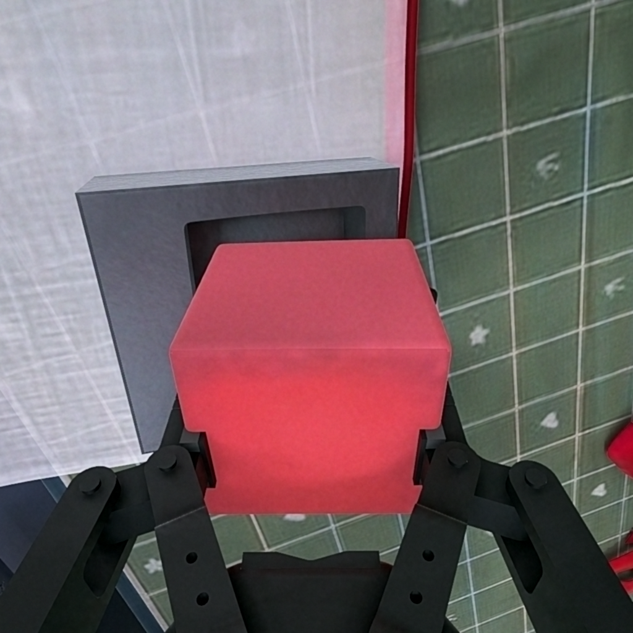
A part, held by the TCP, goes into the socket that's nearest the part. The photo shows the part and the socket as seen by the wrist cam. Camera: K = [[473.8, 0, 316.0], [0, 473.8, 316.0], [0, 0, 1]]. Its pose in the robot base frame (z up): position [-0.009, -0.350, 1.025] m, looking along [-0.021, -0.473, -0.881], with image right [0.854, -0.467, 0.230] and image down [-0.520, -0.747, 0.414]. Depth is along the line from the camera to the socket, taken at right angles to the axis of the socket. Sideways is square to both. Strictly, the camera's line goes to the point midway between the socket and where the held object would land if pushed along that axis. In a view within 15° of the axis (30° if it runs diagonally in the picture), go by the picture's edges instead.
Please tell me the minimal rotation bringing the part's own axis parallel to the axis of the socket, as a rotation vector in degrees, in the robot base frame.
[-2, 16, 0]
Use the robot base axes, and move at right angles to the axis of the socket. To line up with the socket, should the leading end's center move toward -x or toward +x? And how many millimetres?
7.7 mm -x
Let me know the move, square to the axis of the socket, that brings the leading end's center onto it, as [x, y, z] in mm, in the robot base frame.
[-7.7, 3.7, 0.0]
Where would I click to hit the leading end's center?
[314, 317]
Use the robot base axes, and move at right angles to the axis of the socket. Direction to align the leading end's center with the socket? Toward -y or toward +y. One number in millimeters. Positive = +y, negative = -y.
3.7
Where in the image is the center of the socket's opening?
[282, 296]
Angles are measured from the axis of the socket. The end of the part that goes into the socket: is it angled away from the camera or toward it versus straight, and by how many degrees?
Toward the camera, 3°
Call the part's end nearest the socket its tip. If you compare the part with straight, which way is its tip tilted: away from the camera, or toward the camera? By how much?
Toward the camera, 3 degrees
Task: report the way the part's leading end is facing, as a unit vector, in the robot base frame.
[0.28, 0.03, -0.96]
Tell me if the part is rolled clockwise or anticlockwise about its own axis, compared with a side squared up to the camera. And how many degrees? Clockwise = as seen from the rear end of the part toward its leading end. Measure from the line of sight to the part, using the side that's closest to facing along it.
2° anticlockwise
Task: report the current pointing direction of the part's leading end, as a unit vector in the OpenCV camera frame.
[0.00, -0.56, 0.83]
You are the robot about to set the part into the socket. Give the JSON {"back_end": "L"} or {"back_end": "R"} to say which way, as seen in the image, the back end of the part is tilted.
{"back_end": "L"}
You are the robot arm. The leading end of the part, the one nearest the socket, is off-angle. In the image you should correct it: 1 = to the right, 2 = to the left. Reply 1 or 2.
2
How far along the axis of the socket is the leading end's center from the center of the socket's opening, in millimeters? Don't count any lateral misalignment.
25.8 mm
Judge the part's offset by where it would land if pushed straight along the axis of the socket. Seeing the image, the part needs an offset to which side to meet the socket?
The left
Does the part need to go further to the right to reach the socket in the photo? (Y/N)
N
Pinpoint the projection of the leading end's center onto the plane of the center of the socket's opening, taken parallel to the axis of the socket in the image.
[301, 293]
